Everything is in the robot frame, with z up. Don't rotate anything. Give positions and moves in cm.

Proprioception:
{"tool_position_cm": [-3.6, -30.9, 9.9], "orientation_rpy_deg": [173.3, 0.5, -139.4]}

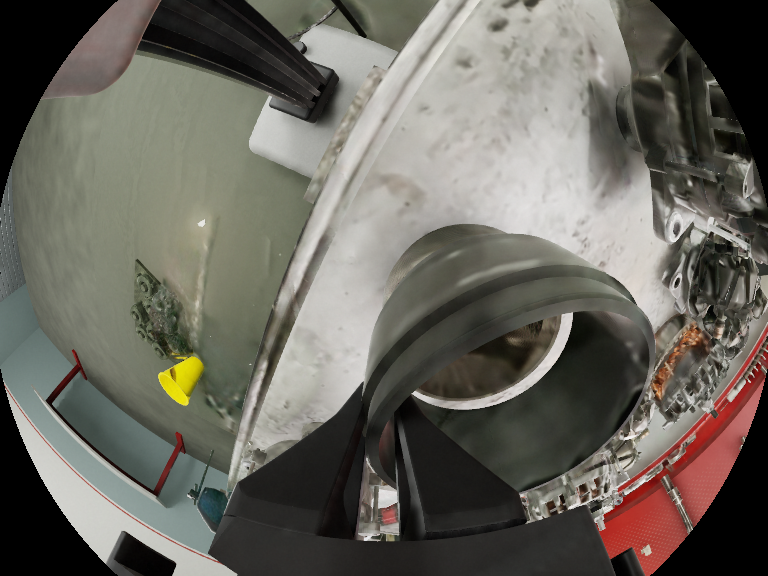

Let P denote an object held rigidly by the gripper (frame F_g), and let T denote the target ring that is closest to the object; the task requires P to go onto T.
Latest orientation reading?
[173.3, 0.5, -139.4]
